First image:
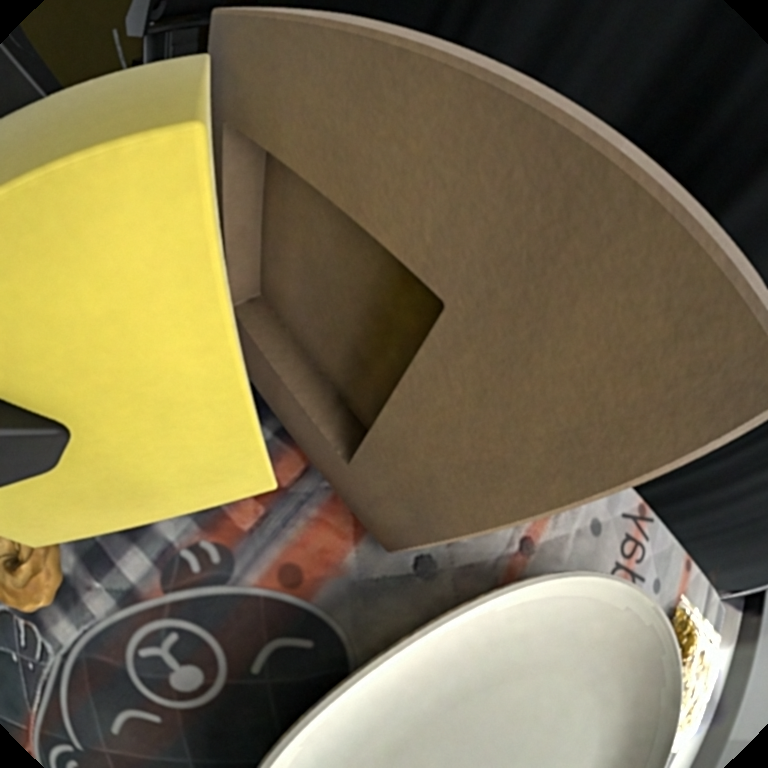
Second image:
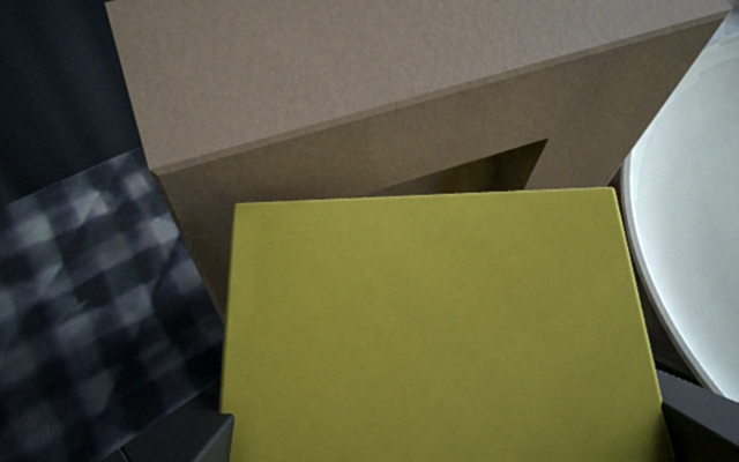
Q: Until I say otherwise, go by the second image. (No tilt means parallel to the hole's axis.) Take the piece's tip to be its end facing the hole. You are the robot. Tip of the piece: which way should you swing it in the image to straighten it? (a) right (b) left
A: b
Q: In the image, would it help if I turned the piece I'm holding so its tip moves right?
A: No
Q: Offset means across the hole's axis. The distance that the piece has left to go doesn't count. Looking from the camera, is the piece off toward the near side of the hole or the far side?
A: Near side
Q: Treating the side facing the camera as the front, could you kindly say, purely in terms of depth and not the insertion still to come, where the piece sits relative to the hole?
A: In front of it
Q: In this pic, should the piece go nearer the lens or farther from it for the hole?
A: Farther
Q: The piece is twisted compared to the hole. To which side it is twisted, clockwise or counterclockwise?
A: Counterclockwise
